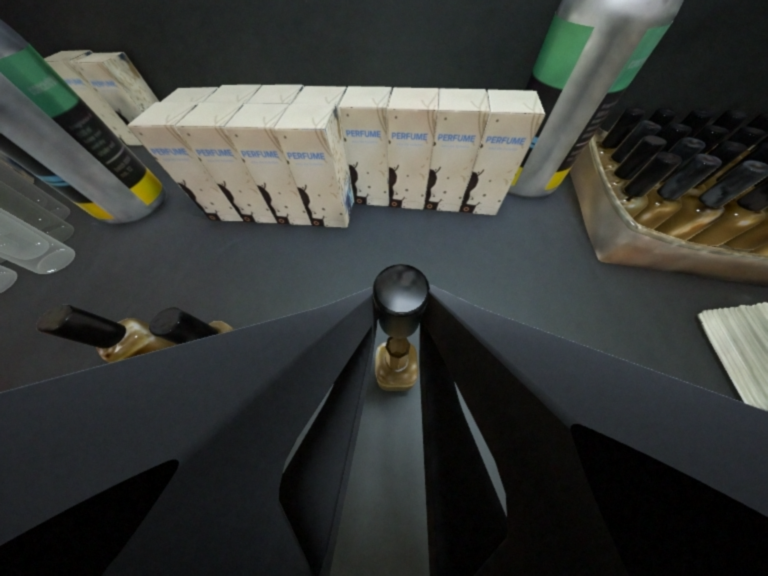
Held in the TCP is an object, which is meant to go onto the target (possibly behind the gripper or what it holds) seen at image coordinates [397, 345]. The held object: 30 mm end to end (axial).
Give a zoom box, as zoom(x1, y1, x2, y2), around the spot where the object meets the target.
zoom(340, 240, 480, 380)
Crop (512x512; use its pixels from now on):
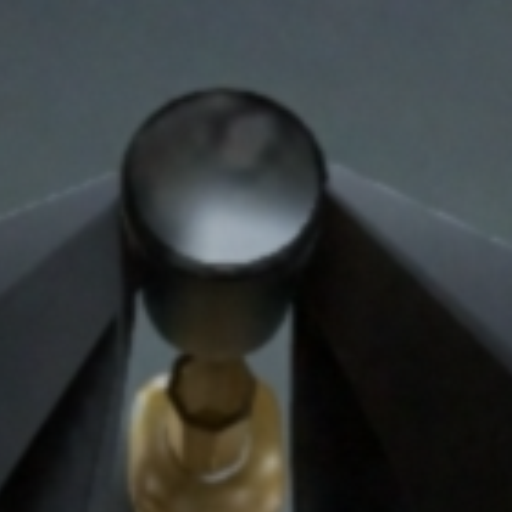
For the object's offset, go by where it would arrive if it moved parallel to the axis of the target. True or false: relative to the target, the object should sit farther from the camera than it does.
False
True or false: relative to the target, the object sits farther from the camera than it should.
True
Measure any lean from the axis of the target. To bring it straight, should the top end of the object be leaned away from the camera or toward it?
Lean it 7 degrees away from the camera.
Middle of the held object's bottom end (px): [216, 288]
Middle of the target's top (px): [211, 387]
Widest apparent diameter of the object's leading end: 150 px
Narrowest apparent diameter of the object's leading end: 143 px
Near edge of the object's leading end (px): [210, 363]
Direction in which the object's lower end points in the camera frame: [0.04, 0.41, 0.91]
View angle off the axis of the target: 17°
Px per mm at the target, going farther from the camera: 7.7
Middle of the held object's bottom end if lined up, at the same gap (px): [216, 318]
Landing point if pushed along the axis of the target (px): [211, 362]
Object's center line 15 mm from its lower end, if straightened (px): [220, 222]
